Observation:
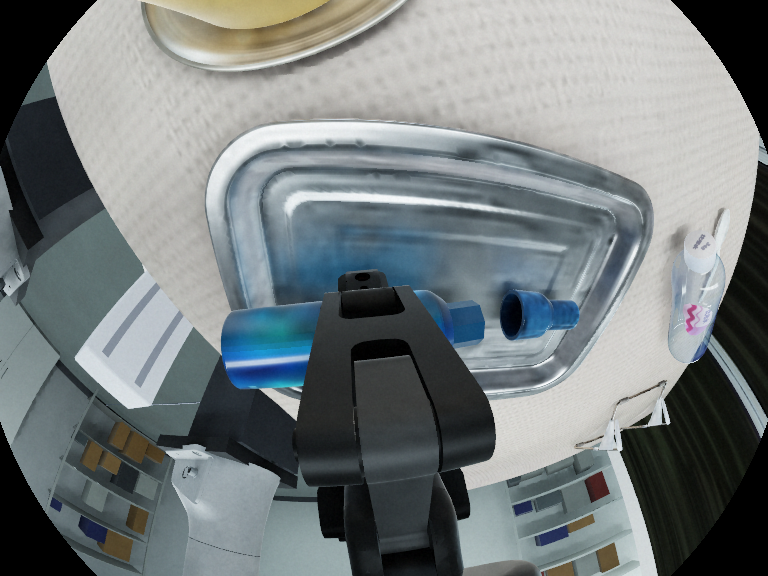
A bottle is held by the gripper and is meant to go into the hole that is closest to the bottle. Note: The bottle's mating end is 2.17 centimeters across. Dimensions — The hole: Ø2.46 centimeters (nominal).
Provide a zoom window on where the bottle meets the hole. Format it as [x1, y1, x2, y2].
[440, 260, 560, 380]
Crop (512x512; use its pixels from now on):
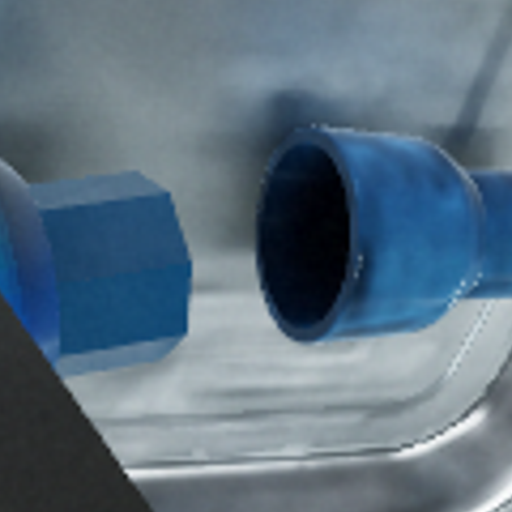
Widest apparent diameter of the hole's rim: 186 px
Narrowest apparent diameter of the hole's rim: 88 px
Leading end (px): [149, 265]
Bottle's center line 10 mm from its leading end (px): [75, 277]

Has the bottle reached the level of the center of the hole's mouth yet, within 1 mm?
No
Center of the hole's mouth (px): [302, 235]
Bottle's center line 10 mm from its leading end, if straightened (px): [73, 265]
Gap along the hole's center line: 25 mm

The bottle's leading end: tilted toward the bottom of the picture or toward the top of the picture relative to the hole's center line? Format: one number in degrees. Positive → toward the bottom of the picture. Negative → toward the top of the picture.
-9

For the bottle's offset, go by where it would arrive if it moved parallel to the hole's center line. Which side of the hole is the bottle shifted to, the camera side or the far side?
The camera side, 5 mm.

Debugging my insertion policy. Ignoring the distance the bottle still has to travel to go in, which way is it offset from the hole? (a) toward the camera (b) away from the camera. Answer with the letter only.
a
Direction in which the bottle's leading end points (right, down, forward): [0.99, -0.11, 0.13]
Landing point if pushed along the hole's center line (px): [320, 264]
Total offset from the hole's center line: 6 mm
